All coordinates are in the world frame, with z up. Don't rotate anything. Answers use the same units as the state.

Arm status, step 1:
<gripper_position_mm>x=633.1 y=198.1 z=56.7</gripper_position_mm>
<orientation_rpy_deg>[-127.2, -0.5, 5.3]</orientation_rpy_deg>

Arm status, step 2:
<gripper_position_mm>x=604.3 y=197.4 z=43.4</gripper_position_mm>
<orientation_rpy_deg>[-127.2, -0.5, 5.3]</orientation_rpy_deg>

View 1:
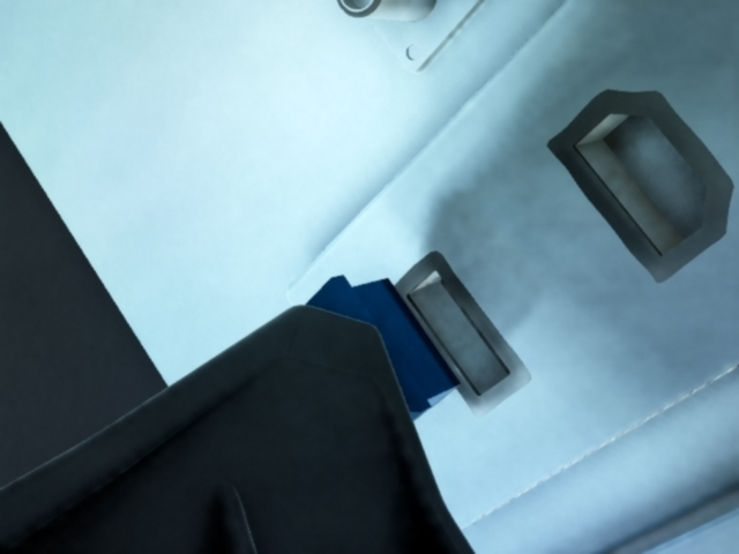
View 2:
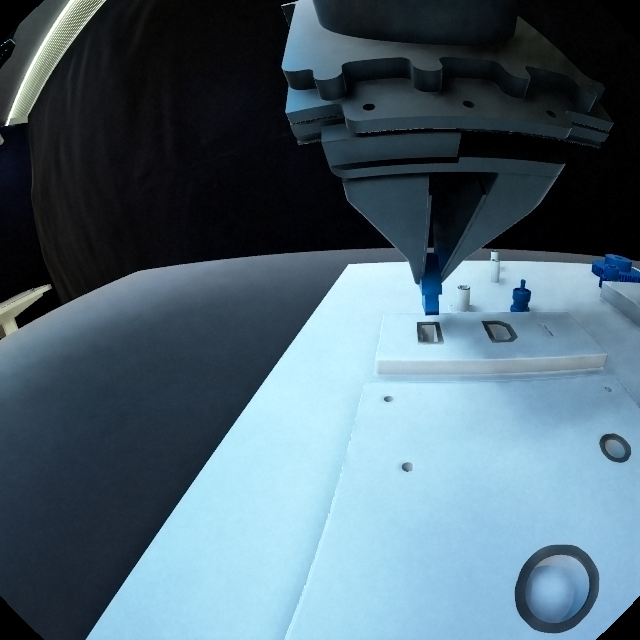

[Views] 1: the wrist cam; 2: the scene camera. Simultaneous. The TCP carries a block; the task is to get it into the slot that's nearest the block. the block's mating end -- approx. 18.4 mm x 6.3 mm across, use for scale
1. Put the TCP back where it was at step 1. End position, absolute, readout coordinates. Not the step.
x=633.1 y=198.1 z=56.7
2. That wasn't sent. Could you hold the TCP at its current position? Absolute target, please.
x=604.3 y=197.4 z=43.4
